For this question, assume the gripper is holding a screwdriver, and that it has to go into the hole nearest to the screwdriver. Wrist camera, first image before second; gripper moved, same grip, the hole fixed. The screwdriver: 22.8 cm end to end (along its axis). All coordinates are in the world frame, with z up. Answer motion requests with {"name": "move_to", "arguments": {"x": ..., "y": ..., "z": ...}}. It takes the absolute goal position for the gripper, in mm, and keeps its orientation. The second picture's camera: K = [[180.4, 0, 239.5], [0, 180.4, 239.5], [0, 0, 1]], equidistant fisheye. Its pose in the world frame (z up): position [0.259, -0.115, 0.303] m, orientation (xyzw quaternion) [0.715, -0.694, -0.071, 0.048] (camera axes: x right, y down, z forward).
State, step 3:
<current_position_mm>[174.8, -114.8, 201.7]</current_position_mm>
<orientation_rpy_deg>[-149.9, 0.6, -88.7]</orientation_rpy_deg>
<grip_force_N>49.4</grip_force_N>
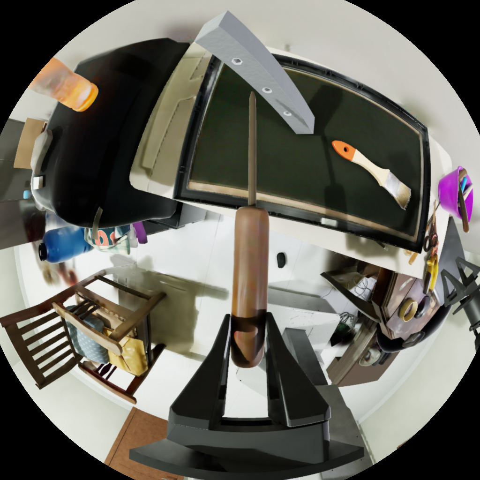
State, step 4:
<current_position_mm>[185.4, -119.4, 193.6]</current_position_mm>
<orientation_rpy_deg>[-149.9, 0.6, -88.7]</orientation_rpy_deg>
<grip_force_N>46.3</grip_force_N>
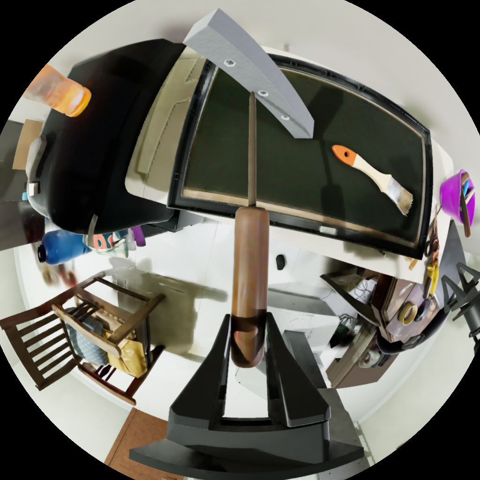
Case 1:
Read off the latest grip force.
46.3 N
